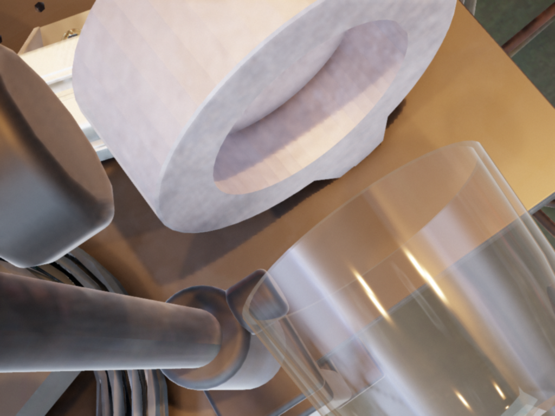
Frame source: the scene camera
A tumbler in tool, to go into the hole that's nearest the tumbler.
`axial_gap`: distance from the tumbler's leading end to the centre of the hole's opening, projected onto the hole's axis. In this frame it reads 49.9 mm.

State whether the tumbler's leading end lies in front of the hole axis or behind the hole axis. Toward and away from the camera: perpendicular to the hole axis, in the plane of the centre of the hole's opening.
in front
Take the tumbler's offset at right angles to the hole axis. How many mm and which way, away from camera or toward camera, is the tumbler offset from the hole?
34 mm toward the camera.
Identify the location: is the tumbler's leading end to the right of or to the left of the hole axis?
left
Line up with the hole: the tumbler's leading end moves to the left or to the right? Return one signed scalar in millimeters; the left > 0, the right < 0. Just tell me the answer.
-12
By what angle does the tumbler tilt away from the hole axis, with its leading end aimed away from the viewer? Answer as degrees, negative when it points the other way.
2
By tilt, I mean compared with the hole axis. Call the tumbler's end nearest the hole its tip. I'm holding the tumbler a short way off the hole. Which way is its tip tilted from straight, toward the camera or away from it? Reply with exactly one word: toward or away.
away
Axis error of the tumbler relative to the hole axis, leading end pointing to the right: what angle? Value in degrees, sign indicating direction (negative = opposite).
3
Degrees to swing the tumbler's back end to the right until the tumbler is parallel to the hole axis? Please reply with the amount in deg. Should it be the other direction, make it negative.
3
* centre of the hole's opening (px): (313, 113)
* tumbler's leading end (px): (365, 238)
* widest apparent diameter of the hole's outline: 246 px
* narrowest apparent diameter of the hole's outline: 89 px
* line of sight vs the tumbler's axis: 77 degrees
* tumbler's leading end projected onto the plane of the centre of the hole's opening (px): (255, 105)
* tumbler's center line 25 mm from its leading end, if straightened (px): (426, 312)
